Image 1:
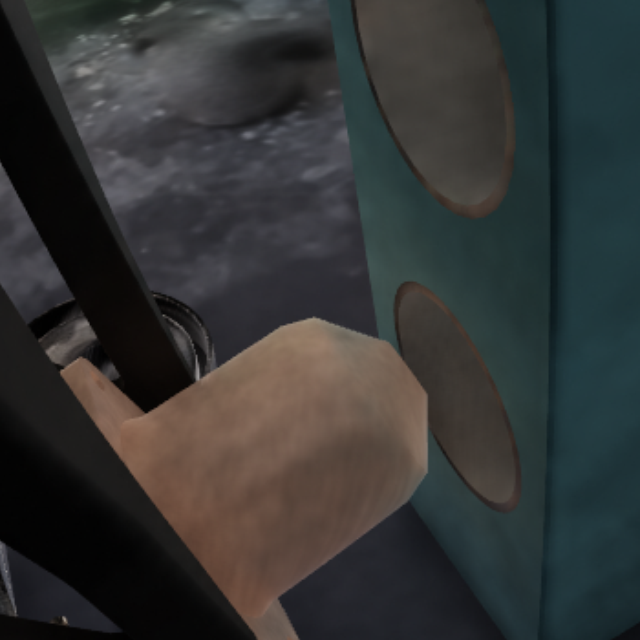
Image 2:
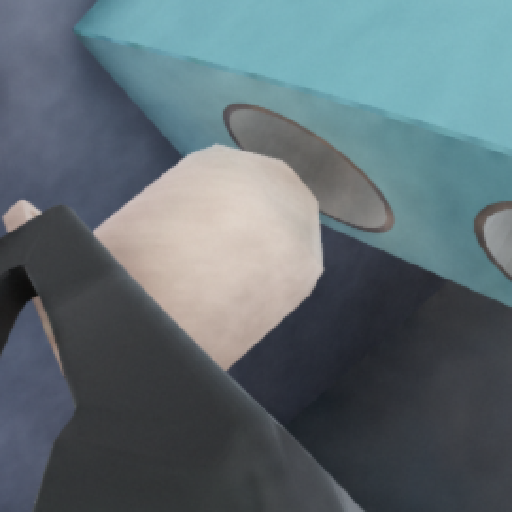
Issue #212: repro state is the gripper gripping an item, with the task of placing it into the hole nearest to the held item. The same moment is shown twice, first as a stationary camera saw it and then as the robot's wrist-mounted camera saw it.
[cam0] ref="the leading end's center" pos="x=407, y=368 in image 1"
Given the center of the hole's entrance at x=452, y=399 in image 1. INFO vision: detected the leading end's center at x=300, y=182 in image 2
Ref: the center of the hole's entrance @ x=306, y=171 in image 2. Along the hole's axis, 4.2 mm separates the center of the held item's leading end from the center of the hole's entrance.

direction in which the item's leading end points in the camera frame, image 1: [0.81, -0.58, 0.10]
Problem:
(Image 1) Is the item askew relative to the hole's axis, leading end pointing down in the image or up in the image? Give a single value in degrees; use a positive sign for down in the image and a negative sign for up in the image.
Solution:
-12
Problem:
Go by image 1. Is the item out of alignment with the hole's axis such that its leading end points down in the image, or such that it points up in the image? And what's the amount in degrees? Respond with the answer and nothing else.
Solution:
12° up
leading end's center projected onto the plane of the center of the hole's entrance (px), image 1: x=433, y=357
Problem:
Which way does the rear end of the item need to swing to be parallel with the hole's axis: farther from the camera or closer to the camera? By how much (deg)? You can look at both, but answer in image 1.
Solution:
15° closer
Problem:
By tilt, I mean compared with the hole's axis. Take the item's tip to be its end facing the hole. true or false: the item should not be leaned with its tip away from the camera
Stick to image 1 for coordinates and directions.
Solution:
false
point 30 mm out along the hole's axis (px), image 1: x=258, y=484
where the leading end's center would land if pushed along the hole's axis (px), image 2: x=314, y=162
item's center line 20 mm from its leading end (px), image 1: x=293, y=450
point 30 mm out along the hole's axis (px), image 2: x=207, y=311
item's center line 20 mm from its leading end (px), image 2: x=207, y=259
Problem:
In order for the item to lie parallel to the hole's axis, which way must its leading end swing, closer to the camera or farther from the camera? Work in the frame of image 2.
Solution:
farther
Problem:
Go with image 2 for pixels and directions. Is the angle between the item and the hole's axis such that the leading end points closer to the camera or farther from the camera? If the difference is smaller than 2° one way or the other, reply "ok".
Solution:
closer
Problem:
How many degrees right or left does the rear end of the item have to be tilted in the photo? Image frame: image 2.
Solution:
14° right.
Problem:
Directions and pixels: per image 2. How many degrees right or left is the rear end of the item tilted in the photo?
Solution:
14° left.
